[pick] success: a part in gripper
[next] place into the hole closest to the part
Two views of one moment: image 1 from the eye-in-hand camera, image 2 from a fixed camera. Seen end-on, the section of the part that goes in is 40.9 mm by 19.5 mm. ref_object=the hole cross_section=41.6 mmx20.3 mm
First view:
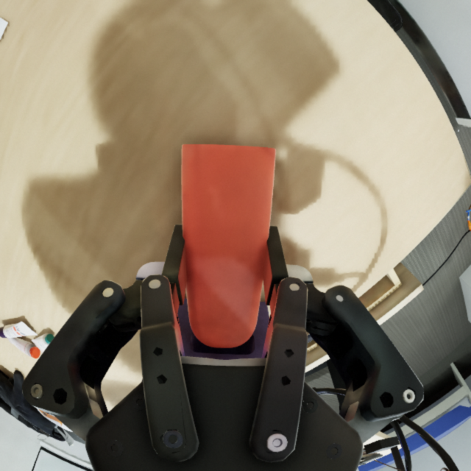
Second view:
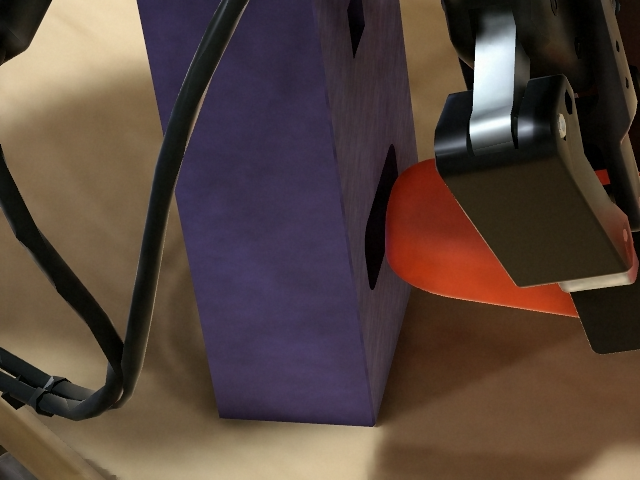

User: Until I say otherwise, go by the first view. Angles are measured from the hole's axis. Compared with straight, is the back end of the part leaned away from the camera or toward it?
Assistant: Away from the camera

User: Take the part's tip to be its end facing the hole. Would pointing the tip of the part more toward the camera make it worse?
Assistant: Yes

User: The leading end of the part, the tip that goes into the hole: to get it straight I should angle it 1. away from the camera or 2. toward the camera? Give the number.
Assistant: 1

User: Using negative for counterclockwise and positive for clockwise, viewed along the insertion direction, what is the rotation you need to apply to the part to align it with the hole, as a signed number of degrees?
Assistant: +2.2°
